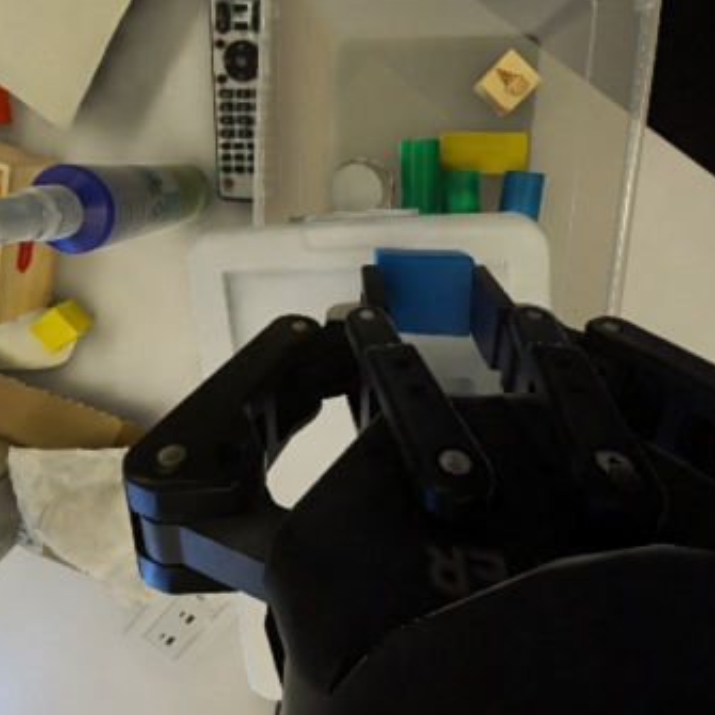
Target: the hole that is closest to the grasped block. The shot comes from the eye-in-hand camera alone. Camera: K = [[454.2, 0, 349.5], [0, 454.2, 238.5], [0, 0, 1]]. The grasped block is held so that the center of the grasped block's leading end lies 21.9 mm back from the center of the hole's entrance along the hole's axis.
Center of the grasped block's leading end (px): (418, 328)
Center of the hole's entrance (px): (433, 389)
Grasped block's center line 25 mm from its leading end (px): (420, 264)
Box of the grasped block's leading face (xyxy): [371, 319, 469, 337]
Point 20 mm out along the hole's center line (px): (435, 339)
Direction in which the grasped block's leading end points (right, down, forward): [-0.02, 0.99, 0.14]
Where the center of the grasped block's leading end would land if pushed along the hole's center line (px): (415, 380)
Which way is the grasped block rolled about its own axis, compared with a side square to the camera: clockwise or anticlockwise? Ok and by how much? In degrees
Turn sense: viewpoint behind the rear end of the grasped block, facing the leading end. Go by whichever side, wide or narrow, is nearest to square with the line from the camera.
Anticlockwise, 4 degrees
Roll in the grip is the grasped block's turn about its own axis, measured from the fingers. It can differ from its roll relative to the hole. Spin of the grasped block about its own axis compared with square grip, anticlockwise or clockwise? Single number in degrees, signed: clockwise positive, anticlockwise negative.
7
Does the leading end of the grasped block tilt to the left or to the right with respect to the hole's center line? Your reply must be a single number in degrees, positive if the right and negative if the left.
0
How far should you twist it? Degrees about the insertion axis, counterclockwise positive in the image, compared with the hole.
+8
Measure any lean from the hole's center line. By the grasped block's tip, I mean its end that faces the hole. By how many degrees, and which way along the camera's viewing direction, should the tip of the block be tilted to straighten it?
2° away from the camera
